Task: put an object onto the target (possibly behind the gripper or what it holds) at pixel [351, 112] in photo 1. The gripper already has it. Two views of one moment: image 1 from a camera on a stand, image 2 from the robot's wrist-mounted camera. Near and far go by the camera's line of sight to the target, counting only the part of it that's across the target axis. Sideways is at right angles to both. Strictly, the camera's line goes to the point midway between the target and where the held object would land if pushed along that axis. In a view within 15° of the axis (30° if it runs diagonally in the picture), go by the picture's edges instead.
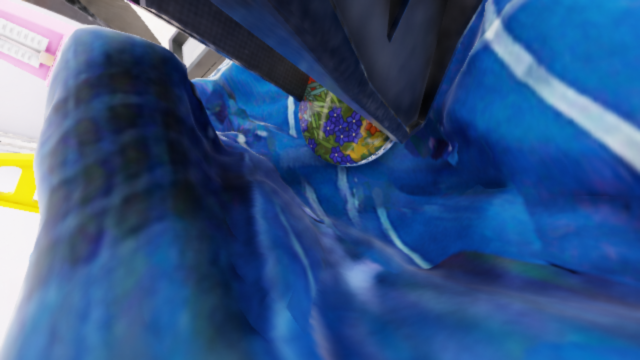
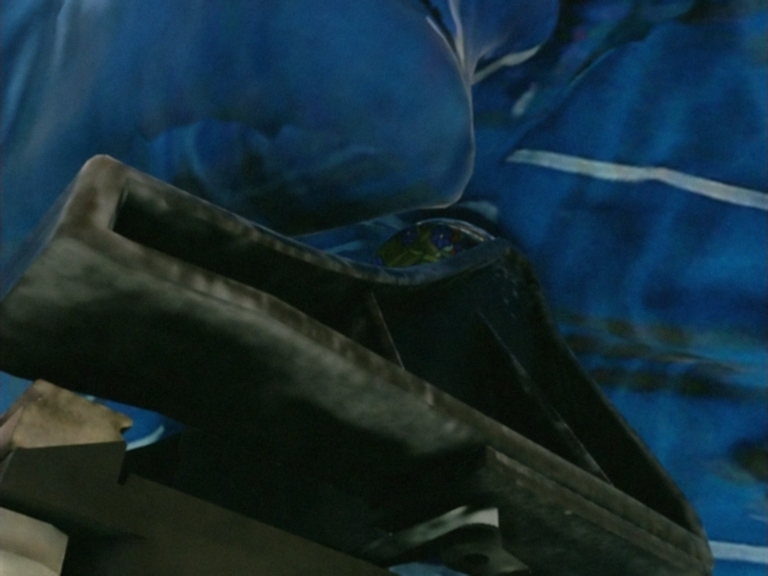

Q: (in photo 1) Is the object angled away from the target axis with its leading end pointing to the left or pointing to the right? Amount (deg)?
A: Right, 14 deg

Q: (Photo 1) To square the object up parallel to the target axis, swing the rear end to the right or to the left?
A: Right

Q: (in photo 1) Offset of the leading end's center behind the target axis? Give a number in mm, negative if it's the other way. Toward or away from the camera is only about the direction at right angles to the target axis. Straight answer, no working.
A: -1

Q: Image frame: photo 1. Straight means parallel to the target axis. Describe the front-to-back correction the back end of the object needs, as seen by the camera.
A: Leaning away from the camera

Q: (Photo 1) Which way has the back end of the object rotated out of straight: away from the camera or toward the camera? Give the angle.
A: Toward the camera, 4°
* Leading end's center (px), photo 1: (345, 105)
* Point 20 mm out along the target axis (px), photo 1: (325, 85)
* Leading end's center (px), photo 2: (434, 310)
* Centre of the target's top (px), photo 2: (445, 300)
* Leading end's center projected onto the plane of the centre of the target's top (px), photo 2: (444, 302)
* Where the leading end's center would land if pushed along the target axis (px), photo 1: (353, 112)
